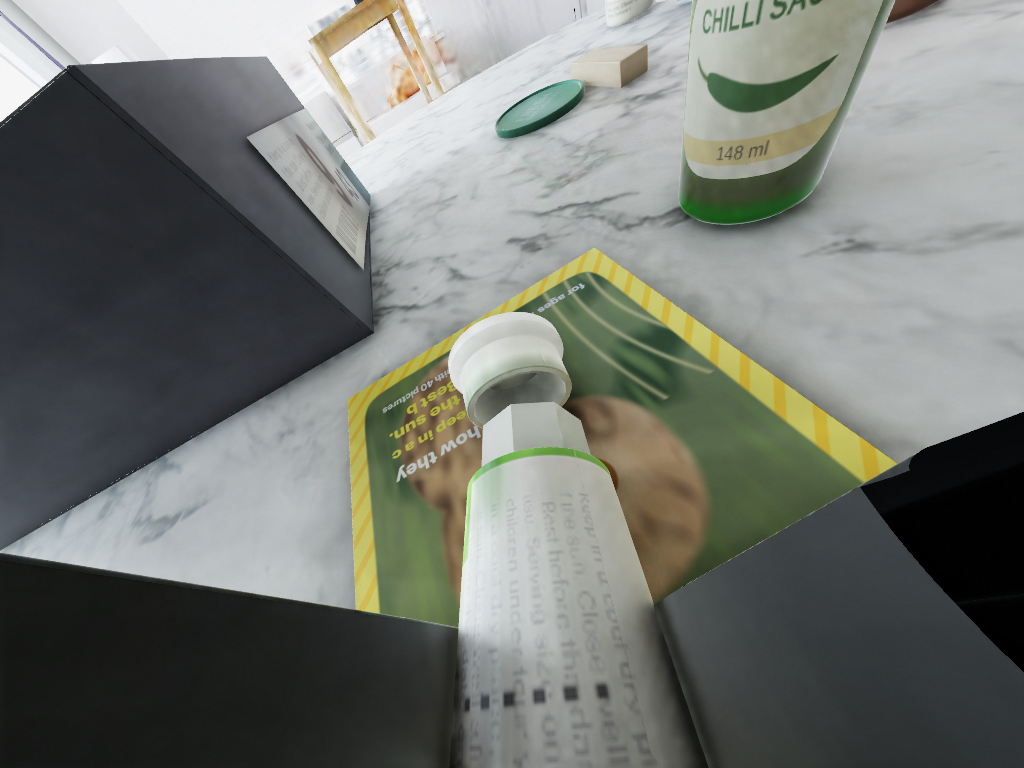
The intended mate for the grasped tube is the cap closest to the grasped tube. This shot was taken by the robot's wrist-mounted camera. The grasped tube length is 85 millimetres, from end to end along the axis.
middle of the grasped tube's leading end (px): (531,435)
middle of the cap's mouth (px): (520,402)
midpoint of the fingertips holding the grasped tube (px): (555,653)
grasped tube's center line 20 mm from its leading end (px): (542,520)
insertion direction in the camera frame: [-0.25, -0.76, 0.59]
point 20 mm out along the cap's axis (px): (544,473)
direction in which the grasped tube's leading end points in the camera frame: [-0.05, -0.66, 0.75]
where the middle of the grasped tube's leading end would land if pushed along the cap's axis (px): (518,398)
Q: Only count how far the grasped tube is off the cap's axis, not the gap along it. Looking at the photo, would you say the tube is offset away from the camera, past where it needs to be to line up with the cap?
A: No
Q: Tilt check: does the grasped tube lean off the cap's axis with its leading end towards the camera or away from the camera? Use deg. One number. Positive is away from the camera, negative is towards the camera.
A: 13
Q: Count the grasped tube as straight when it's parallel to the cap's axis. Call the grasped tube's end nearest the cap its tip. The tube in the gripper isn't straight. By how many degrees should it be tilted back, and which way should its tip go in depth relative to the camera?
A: 13°, tip toward the camera
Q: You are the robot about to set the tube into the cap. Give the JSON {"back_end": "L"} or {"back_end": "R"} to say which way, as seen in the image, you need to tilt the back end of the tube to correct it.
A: {"back_end": "R"}
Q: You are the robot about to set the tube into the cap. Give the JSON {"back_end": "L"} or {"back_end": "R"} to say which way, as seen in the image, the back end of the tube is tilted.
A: {"back_end": "L"}
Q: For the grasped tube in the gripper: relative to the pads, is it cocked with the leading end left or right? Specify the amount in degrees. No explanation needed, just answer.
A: 0°
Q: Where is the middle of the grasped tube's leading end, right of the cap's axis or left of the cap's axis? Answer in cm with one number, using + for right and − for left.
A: 0.0
